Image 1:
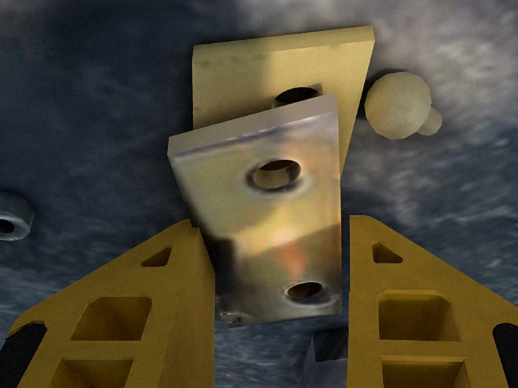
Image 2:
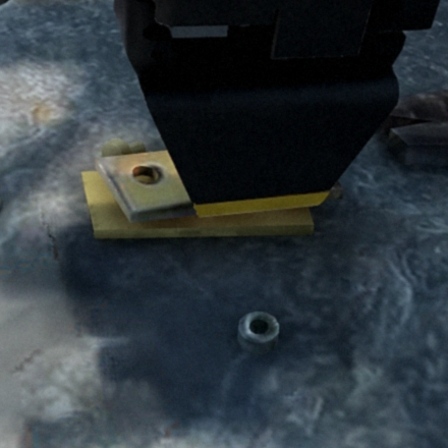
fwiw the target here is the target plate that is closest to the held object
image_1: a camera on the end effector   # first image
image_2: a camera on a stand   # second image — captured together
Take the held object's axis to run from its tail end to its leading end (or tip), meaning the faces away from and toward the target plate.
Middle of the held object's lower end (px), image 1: [267, 230]
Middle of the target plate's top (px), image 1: [264, 189]
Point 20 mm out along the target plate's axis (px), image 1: [266, 282]
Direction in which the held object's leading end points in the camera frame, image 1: [-0.01, -0.80, 0.60]
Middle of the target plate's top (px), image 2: [195, 196]
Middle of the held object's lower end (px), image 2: [219, 182]
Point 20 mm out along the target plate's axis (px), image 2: [195, 144]
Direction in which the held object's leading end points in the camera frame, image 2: [-0.11, 0.75, 0.65]
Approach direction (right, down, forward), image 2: [-0.09, 0.75, 0.65]
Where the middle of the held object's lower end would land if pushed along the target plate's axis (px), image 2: [219, 194]
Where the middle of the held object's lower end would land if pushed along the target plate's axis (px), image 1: [267, 211]

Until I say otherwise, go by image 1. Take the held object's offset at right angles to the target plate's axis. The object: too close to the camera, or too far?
Too far

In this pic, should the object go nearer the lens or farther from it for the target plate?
Nearer

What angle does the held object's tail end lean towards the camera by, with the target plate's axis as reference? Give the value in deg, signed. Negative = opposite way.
-1
